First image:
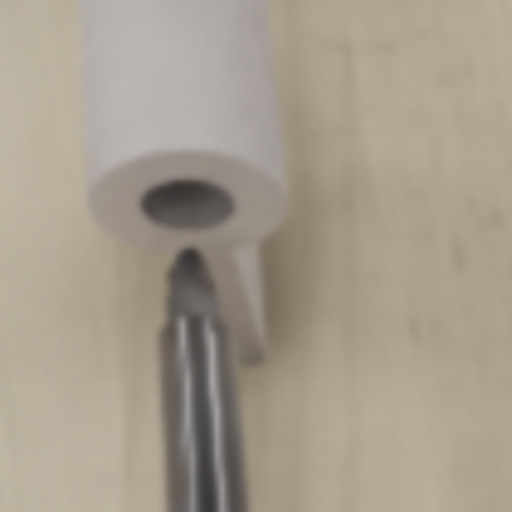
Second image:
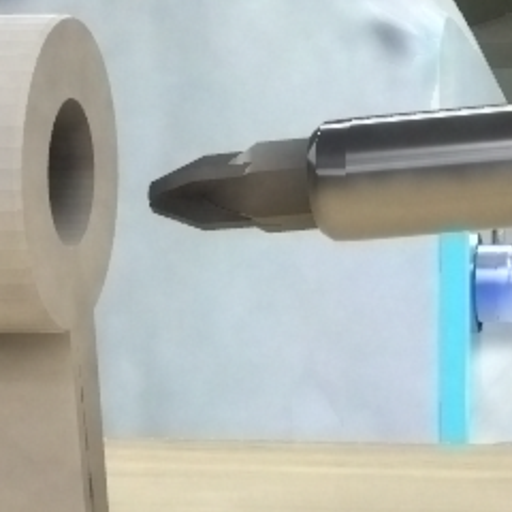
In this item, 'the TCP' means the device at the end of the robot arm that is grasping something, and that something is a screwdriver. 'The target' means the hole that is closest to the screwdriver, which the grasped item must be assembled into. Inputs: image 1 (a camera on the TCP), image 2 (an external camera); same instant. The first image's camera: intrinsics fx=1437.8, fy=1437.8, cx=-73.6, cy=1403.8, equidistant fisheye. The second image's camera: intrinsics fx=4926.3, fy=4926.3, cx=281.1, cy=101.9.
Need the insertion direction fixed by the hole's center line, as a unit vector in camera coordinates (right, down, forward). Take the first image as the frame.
[0.01, -0.98, -0.19]

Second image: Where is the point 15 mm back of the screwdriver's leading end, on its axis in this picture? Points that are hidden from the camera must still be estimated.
(328, 182)

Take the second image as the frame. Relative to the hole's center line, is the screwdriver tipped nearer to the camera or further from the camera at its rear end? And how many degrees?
1° further

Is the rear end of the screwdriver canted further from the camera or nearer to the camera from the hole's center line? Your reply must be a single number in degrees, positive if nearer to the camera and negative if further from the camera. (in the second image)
-1

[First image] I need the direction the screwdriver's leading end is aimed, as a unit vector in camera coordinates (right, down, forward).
[0.01, -0.99, -0.11]

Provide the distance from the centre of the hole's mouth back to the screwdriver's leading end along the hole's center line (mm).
7.0

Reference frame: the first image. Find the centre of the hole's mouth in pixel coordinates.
(187, 205)

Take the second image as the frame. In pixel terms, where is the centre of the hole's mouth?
(71, 173)

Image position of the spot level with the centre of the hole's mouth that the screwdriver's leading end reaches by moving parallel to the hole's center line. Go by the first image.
(186, 213)

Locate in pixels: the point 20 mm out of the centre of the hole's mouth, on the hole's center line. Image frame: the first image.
(194, 321)

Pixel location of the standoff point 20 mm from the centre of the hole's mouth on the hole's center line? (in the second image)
(304, 173)

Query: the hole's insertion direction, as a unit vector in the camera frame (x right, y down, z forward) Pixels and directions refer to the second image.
[-0.96, 0.00, 0.27]

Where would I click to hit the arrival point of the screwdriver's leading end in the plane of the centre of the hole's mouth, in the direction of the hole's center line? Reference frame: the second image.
(71, 197)

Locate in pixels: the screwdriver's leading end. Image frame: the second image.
(152, 197)

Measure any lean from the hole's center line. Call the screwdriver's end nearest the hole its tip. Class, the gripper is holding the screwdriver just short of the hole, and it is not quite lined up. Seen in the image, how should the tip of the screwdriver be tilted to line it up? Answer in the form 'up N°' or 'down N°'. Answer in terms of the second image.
up 5°

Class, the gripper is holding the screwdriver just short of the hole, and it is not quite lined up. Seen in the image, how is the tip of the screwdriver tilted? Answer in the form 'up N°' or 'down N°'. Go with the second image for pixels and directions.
down 5°

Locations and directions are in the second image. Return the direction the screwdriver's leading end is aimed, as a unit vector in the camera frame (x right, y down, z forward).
[-0.96, 0.09, 0.25]

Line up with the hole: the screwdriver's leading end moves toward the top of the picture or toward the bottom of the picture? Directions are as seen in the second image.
Up

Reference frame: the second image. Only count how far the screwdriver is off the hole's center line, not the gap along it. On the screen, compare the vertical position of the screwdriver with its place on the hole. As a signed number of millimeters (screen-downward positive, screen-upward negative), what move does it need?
-2.0 mm

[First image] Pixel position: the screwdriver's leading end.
(188, 252)

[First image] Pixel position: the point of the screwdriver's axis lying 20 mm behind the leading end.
(198, 366)
